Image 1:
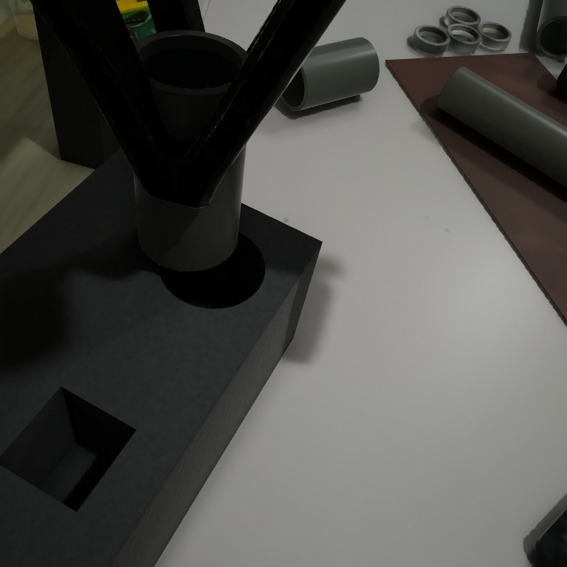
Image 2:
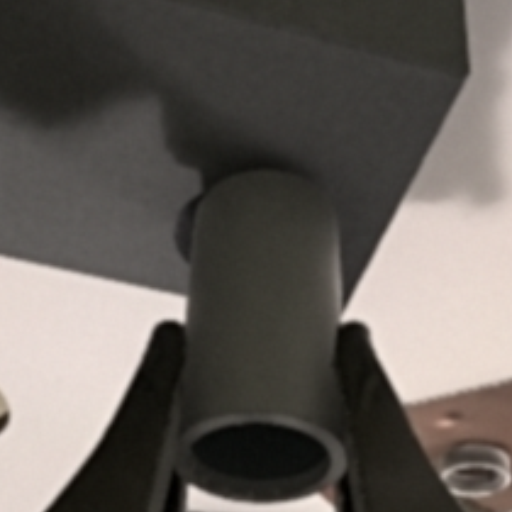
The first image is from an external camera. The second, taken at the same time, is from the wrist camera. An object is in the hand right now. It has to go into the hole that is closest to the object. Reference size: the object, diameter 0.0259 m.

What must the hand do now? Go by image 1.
Tilt the object's rear end 4° toward the viewer, pivoting on its leading end. Shift the object 6.7 mm to the right and 6.3 mm toward the viewer. Then slide it straight in.
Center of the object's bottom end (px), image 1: [188, 236]
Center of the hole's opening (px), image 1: [212, 264]
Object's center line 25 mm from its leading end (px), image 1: [189, 160]
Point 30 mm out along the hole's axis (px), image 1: [219, 182]
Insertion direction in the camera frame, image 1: [-0.15, 0.60, 0.79]
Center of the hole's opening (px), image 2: [245, 240]
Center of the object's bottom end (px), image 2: [265, 225]
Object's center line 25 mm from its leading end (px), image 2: [262, 330]
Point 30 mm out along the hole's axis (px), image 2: [227, 367]
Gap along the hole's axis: 3.5 mm
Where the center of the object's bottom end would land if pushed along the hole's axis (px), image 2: [267, 211]
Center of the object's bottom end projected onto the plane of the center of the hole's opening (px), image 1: [188, 244]
